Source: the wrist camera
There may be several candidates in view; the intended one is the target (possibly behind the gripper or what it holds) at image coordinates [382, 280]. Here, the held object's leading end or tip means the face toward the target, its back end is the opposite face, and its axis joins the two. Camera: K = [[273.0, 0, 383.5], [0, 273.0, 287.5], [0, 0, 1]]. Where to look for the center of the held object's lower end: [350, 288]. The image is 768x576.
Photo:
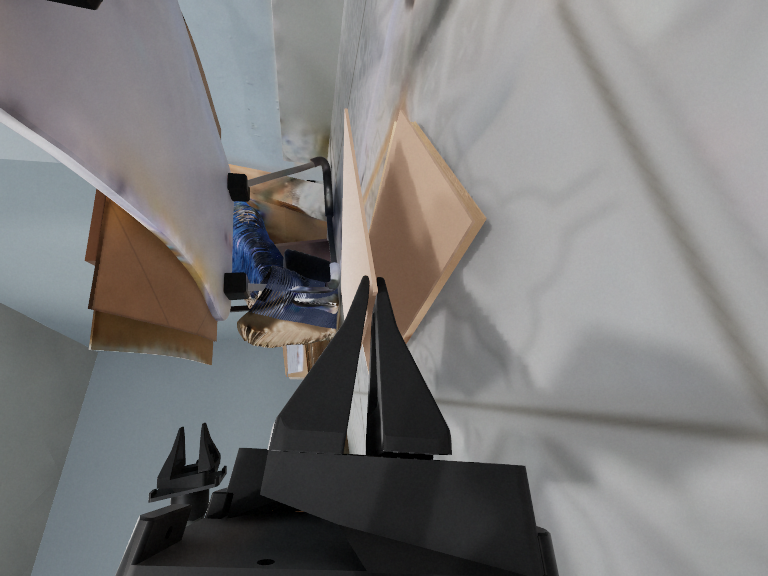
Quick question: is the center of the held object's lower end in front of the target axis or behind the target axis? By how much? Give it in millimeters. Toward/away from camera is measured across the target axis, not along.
Can't tell exactly from this view: somewhere between 6 mm in front and 8 mm behind. A closer look or another angle would help.
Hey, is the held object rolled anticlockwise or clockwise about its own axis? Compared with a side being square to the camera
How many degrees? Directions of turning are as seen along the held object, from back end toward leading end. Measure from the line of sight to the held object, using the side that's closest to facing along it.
Anticlockwise, 26°
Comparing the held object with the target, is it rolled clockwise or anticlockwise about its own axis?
Clockwise
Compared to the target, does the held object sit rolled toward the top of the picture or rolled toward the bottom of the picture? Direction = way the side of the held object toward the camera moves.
Down
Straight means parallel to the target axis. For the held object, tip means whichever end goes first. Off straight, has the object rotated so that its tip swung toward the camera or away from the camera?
Toward the camera
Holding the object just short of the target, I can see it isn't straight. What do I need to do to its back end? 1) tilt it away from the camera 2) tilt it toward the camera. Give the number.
2
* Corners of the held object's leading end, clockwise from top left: [347, 103], [378, 291], [351, 379], [342, 288]
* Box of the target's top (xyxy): [353, 111, 451, 381]
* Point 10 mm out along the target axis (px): [372, 280]
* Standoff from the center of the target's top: 33 mm
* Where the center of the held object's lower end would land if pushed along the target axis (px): [382, 287]
